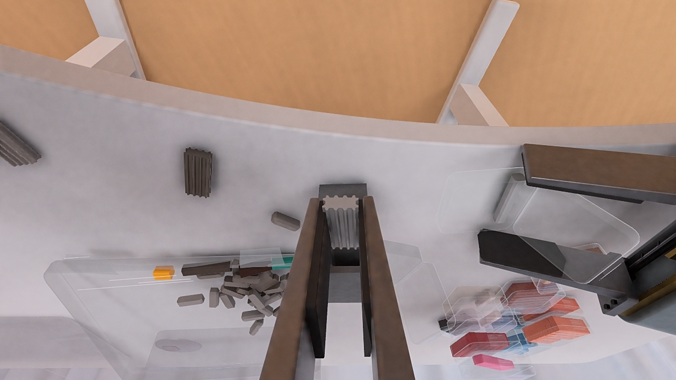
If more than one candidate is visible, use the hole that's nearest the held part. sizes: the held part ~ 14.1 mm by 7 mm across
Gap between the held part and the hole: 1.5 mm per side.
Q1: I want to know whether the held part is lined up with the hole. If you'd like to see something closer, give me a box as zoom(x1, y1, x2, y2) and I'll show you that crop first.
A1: zoom(270, 170, 390, 290)
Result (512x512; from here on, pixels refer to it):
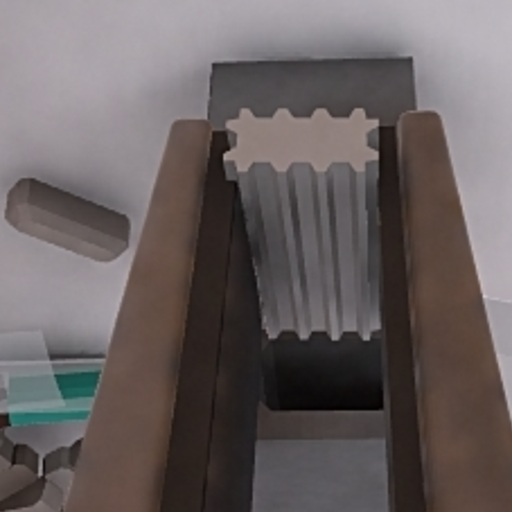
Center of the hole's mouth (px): (327, 374)
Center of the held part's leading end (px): (319, 311)
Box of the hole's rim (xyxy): [257, 337, 399, 411]
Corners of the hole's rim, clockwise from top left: (260, 339), (395, 337), (399, 409), (257, 411)
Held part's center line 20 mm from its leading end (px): (310, 225)
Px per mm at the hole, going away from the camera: 7.2
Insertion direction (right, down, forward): [0.05, 0.68, 0.73]
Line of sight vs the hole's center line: 30°
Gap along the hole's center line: 14.2 mm
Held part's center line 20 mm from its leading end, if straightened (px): (312, 205)
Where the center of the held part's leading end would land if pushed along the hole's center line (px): (323, 374)
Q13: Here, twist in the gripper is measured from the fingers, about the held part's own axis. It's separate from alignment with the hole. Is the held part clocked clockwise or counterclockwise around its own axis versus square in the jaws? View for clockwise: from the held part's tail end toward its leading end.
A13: Clockwise
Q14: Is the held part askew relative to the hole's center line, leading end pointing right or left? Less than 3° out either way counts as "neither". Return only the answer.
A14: neither
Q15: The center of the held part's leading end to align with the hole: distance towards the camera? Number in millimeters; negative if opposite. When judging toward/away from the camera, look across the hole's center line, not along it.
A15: -0.1
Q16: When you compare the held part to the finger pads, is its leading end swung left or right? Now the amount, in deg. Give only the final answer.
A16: 0°
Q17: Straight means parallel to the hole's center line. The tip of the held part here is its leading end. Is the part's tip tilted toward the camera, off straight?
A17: No.
